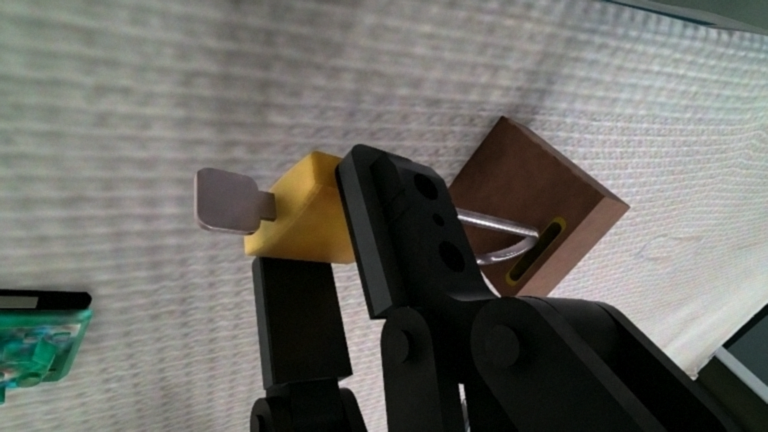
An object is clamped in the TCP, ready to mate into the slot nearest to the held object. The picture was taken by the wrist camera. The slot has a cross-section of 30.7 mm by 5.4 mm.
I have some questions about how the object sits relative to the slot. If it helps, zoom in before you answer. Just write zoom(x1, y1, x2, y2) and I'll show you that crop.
zoom(340, 22, 750, 432)
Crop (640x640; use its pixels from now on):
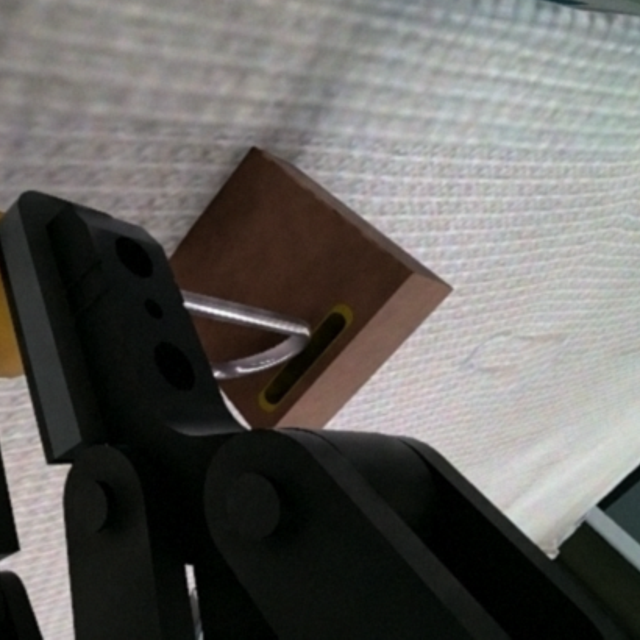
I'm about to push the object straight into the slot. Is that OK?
Not yet. Turn the object 23.2° counterclockwise, as seen from its rear end. Then guide it straight in.
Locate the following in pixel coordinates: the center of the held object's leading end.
(283, 355)
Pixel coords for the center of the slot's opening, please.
(303, 359)
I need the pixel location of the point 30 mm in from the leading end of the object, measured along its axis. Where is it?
(208, 342)
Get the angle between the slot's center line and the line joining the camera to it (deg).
32.1°
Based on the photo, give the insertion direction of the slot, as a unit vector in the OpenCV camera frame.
[0.77, 0.16, 0.62]
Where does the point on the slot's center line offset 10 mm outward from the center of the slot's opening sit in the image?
(281, 355)
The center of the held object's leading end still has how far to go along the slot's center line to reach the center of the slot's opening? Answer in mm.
9.1 mm
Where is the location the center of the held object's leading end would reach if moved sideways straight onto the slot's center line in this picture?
(283, 356)
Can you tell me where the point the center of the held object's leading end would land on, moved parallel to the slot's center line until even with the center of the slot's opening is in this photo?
(303, 359)
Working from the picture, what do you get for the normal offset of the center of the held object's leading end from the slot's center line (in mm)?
0.2 mm
